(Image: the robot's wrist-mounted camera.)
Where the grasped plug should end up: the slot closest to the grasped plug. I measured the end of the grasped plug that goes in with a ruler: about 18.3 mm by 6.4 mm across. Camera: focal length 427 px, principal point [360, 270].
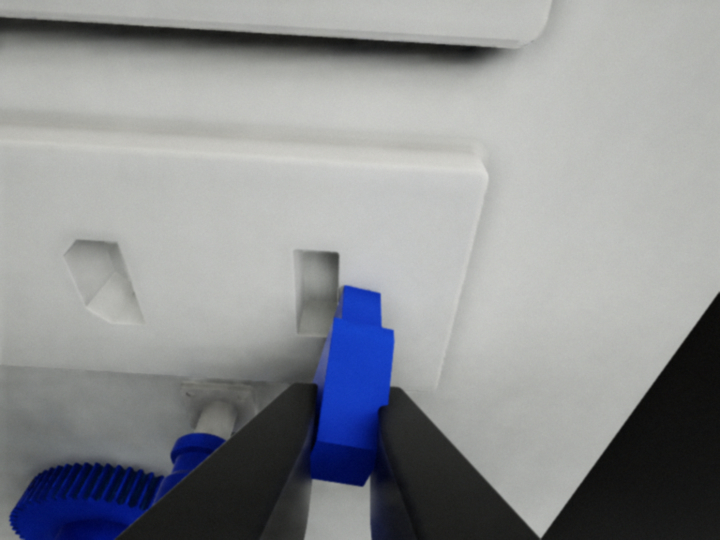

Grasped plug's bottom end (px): [349, 326]
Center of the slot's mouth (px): [316, 297]
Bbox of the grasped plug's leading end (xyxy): [321, 284, 381, 361]
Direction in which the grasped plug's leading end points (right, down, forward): [0.02, -0.61, 0.80]
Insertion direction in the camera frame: [0.04, -0.60, 0.80]
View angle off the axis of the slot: 41 degrees
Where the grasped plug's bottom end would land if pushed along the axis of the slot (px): [349, 324]
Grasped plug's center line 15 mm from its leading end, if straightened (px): [343, 394]
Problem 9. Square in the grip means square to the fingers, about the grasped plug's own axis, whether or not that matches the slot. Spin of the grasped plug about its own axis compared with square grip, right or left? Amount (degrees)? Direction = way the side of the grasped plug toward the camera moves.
12 degrees right
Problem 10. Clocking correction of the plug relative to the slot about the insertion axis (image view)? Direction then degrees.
CCW 13 deg
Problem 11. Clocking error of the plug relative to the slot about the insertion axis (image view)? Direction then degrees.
CW 13 deg
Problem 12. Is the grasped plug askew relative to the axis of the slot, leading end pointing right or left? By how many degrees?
1 degree left
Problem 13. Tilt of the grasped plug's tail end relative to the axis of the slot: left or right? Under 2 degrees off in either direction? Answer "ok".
ok
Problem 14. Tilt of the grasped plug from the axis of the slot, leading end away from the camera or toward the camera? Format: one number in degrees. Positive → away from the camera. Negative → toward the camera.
0
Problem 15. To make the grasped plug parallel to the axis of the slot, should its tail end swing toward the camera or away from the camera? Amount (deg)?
0 degrees
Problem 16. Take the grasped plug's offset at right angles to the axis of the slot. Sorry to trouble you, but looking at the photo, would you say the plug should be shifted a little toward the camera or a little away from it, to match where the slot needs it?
toward
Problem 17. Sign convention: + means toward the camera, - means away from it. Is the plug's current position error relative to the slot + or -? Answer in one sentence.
The error is -.
